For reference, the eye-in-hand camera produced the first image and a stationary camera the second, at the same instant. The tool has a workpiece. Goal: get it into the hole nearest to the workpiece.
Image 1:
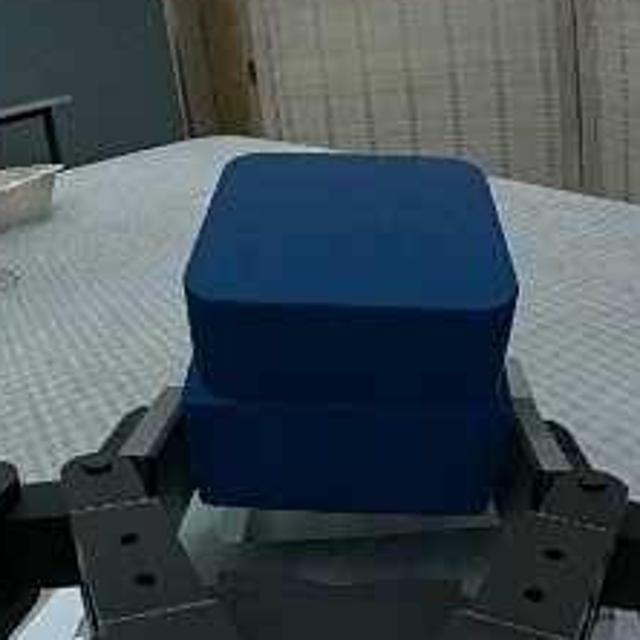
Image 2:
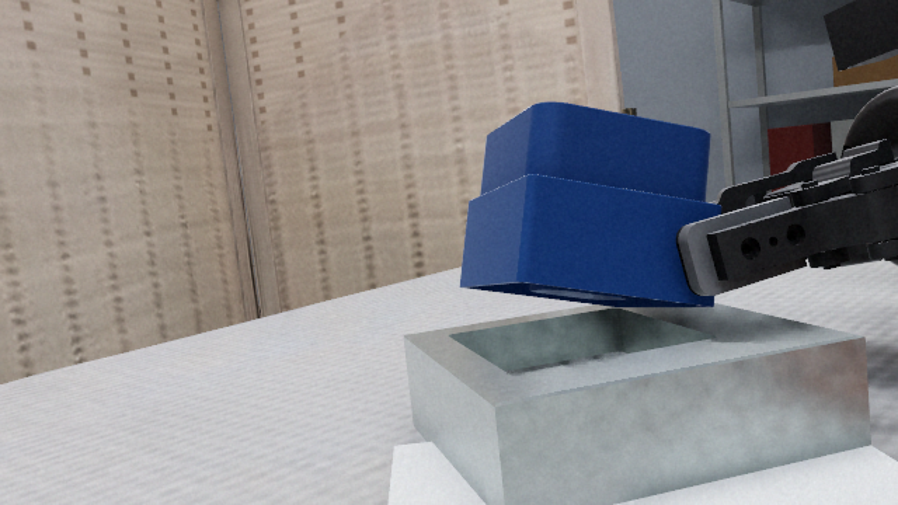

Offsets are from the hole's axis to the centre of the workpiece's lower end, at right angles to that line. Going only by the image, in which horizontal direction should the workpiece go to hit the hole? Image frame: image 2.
Leftward
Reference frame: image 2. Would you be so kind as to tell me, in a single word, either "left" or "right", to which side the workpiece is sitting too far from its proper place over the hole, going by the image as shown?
right
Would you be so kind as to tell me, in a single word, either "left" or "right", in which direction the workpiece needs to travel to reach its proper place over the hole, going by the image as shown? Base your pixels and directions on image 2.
left
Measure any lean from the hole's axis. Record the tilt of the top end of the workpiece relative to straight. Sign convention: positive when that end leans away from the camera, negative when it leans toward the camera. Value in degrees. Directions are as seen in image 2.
13.3°
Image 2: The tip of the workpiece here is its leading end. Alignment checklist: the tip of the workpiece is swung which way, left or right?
left
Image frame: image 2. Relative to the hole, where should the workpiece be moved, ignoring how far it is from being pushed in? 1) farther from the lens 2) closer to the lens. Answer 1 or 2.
1
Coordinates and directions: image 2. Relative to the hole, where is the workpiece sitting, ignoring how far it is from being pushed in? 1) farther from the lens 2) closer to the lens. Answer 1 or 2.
2
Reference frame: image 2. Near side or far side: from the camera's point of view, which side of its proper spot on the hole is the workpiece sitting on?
Near side
